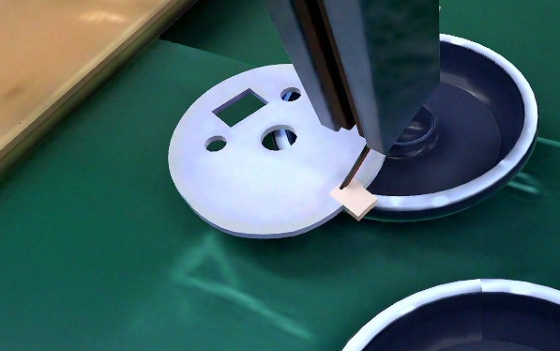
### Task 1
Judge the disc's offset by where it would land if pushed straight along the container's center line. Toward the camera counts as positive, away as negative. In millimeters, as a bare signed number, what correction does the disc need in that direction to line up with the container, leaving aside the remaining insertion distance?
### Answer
-9.6
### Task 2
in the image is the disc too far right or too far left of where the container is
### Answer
too far left
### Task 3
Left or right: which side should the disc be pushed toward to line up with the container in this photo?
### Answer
right
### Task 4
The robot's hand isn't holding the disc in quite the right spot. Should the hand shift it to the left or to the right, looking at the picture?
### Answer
It should shift it to the right.
